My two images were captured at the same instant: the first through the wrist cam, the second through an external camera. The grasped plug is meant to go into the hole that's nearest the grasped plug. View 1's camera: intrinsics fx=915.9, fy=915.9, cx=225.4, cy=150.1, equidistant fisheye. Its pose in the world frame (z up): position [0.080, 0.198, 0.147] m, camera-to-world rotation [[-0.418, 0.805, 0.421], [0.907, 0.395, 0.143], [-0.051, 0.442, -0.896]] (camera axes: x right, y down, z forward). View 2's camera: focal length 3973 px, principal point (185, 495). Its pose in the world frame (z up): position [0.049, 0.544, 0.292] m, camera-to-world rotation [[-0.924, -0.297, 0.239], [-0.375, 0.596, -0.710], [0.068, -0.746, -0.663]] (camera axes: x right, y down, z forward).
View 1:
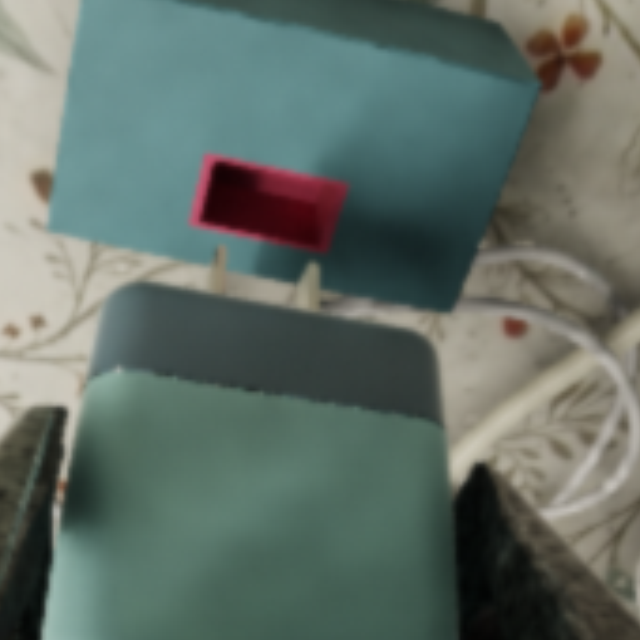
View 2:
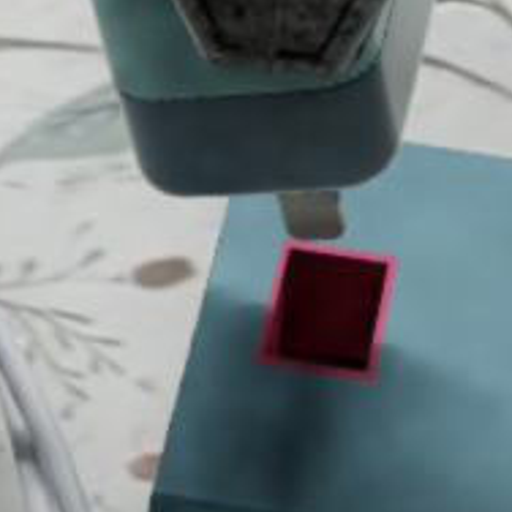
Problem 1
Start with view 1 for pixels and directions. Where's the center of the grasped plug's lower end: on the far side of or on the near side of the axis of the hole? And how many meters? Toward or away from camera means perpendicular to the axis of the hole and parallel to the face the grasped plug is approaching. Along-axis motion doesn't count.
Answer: 0.0011 m to the far side

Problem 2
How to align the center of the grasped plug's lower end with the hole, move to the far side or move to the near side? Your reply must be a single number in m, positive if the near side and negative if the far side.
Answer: 0.0011

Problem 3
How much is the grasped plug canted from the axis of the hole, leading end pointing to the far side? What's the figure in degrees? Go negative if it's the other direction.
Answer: -16

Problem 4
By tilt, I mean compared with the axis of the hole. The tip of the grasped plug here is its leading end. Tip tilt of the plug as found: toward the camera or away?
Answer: As found, the tip is tilted 16° toward the camera.
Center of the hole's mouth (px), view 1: (267, 204)
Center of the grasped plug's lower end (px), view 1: (263, 262)
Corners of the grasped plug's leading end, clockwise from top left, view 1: (217, 238), (319, 258), (306, 285), (208, 267)
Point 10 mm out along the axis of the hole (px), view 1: (267, 240)
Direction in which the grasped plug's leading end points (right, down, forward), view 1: [0.06, -0.68, 0.73]
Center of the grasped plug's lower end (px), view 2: (329, 199)
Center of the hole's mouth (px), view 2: (327, 308)
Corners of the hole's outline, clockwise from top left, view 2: (289, 247), (389, 263), (366, 371), (263, 355)
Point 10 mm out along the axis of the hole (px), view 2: (335, 234)
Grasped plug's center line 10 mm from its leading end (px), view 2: (310, 123)
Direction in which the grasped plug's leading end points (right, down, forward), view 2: [0.22, 0.73, 0.65]
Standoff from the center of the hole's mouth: 0.0142 m
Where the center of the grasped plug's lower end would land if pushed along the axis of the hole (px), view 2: (316, 305)
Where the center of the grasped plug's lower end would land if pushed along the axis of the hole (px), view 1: (264, 210)
